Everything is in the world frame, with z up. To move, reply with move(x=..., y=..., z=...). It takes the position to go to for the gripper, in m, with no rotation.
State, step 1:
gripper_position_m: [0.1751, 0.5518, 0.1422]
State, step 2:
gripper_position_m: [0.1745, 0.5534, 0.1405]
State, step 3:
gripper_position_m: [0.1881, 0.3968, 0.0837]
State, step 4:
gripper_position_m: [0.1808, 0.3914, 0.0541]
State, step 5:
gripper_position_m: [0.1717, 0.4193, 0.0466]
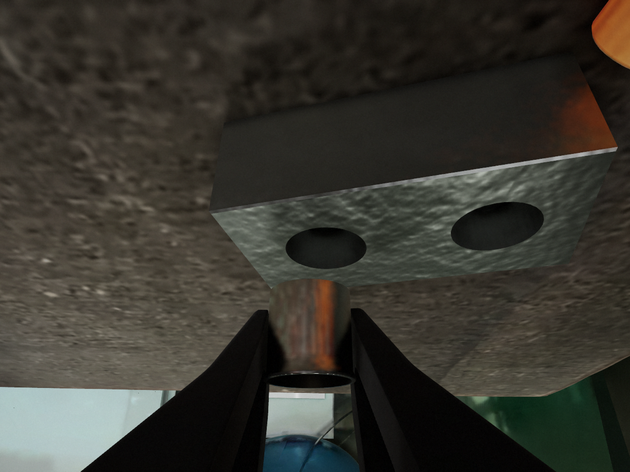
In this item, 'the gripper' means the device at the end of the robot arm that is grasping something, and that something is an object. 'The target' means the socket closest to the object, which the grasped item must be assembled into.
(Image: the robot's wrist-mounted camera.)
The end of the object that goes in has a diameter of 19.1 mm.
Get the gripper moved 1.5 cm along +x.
move(x=0.1867, y=0.4193, z=0.0466)
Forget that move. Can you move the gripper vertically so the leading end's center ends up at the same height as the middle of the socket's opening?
move(x=0.1717, y=0.4193, z=0.0328)
